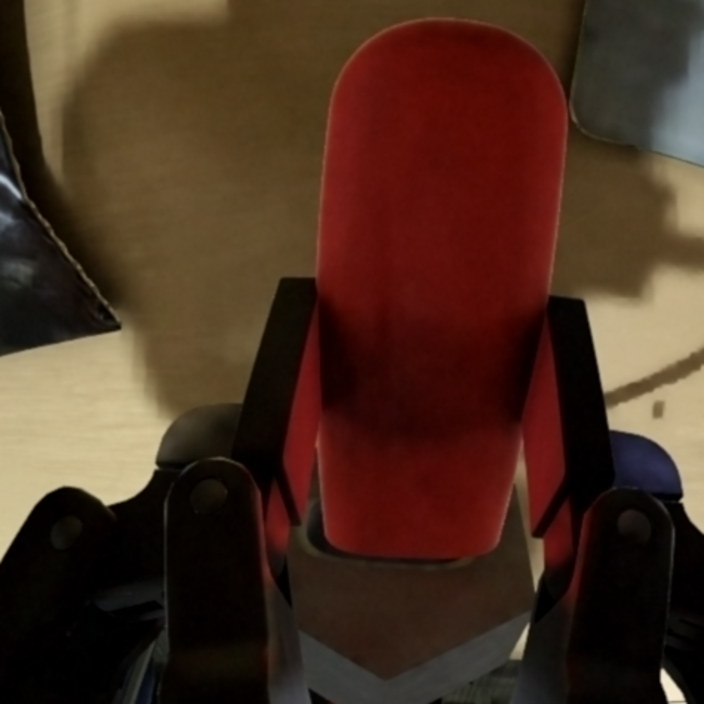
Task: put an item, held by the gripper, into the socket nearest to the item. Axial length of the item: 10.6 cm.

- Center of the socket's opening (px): (388, 528)
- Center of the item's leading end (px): (412, 526)
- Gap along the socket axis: 21 mm
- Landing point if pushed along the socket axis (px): (403, 576)
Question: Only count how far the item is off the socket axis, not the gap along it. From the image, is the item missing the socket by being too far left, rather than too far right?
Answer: No
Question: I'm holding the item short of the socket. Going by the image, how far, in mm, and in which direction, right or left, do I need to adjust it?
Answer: 6 mm, left
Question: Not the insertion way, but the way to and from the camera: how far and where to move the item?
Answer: 16 mm farther from the camera
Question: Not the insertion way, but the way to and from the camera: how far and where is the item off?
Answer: 16 mm too close to the camera
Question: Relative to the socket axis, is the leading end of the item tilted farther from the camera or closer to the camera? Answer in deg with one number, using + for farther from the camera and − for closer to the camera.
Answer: 1
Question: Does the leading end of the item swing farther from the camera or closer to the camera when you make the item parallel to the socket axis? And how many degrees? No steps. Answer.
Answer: 1° closer
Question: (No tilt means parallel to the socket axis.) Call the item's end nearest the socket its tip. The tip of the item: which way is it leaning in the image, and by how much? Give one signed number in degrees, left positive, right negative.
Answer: -4°
